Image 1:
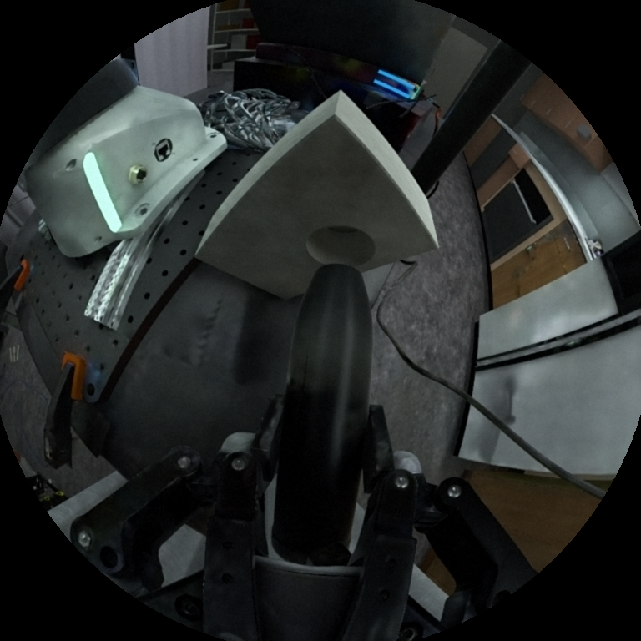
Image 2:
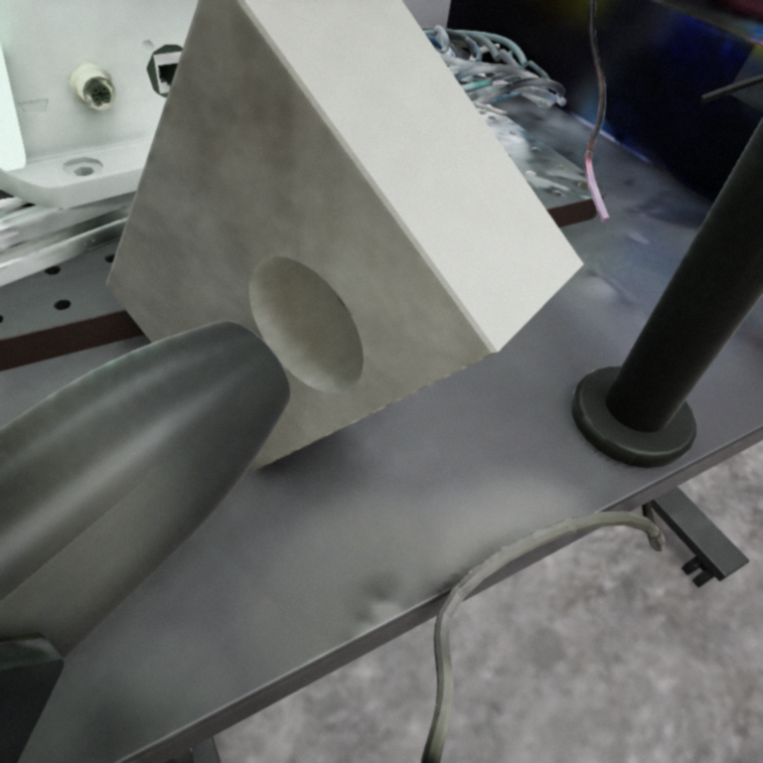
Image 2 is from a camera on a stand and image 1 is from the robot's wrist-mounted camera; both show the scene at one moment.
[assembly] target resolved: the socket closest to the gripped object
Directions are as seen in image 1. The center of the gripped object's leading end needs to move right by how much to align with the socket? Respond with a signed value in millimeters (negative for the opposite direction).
+0.1
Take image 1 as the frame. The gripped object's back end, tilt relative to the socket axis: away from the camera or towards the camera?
Away
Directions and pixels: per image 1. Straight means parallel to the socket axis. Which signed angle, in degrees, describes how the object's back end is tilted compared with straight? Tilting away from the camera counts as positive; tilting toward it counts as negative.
+4°
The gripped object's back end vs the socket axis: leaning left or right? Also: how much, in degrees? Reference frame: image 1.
1 deg right
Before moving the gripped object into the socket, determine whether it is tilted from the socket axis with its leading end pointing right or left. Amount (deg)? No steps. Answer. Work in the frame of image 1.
1 deg left
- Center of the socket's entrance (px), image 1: (340, 248)
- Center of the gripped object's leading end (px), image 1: (338, 273)
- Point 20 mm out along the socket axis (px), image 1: (338, 278)
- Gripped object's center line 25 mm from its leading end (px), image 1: (334, 319)
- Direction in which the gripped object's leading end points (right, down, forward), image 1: [0.10, -0.96, 0.26]
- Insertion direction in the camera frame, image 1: [0.11, -0.94, 0.34]
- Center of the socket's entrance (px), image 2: (303, 328)
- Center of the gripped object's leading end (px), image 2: (254, 362)
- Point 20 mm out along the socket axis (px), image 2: (243, 369)
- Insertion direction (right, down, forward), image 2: [0.61, -0.53, 0.59]
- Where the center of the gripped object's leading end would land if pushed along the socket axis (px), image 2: (303, 329)
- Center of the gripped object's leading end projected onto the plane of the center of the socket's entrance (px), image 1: (340, 248)
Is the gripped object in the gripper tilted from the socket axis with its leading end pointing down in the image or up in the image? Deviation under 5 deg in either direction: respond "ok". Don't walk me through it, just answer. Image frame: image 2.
ok
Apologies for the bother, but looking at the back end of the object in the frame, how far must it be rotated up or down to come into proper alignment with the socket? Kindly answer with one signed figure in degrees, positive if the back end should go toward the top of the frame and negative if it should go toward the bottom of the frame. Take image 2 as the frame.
+4°
